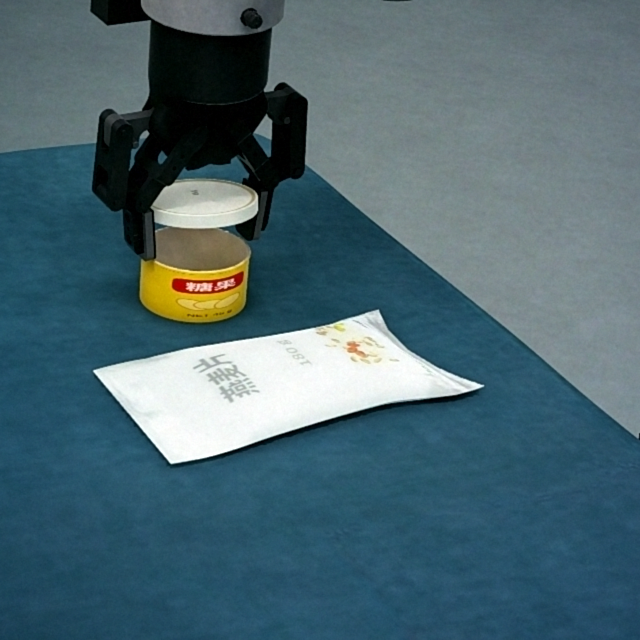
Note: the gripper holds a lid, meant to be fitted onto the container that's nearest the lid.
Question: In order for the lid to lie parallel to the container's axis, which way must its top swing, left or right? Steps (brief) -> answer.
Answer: Bottom at [199, 209]
10 mm back along its center line: [199, 194]
If it were straight, that would be at [200, 195]
The difference has a component of 1.1 px left
At about 1.55 px/mm, that's 1.1 / 1.55 = 0.7 mm
Its top leans asin(0.7 / 10) = 4° that way, so its bottom points right
Answer: Right

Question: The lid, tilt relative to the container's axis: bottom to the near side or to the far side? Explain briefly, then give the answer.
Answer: Bottom at [199, 209]
10 mm back along its center line: [199, 194]
If it were straight, that would be at [200, 195]
The difference has a component of 0.6 px to the far side
At about 0.63 px/mm, that's 0.6 / 0.63 = 1.0 mm
Its top leans asin(1.0 / 10) = 6° that way, so its bottom points to the near side
Answer: Near side

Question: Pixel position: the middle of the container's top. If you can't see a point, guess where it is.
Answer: [195, 247]

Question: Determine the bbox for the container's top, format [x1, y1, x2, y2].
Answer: [140, 224, 250, 272]

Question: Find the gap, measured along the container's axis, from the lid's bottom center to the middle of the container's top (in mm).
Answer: 27.9

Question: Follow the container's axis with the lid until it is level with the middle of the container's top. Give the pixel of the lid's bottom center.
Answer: [197, 248]

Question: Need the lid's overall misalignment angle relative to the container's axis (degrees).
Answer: 7
